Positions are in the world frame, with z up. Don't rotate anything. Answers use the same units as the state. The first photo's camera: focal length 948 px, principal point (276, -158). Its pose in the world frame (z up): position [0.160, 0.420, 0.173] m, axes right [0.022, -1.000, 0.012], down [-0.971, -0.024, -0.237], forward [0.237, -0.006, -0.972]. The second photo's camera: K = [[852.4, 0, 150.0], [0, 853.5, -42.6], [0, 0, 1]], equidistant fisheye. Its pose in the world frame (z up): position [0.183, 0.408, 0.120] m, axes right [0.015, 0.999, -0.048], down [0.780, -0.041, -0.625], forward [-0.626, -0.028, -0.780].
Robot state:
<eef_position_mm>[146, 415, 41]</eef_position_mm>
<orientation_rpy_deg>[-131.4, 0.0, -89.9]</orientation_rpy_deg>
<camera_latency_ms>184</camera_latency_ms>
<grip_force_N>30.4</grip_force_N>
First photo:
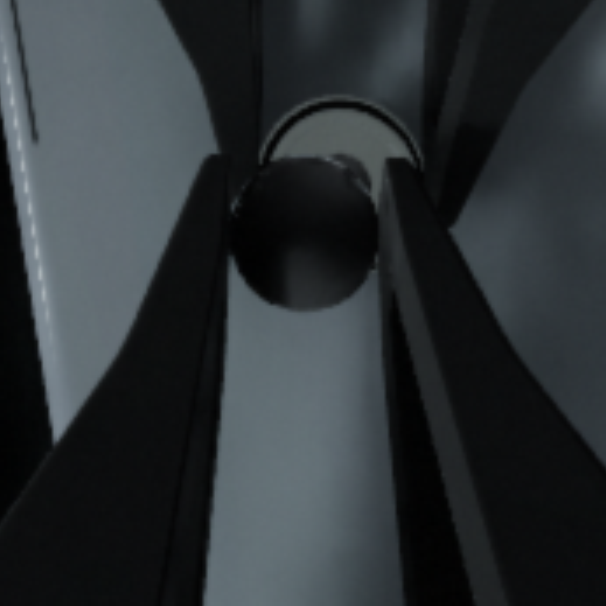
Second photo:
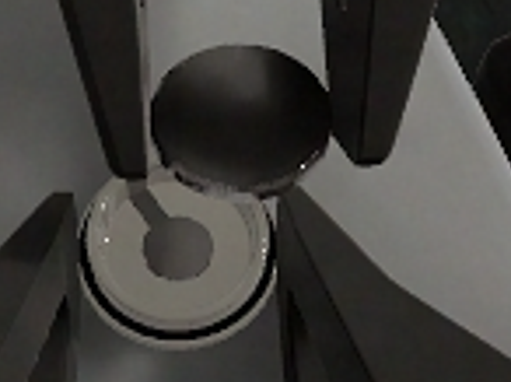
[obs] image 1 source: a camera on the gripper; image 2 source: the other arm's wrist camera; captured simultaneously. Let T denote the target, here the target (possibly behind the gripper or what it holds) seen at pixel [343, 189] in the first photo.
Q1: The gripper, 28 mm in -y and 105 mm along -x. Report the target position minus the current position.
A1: [-105, -28, 0]
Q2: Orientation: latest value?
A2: [-131.4, 0.0, -89.9]
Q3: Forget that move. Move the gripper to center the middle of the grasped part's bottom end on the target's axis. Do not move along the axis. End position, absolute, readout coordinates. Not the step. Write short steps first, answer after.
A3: Now at [146, 415, 41]
Move by [2, -8, 0]
x: 146 + 2 = 148
y: 415 - 8 = 407
z: 41 + 0 = 41
Answer: [148, 407, 41]
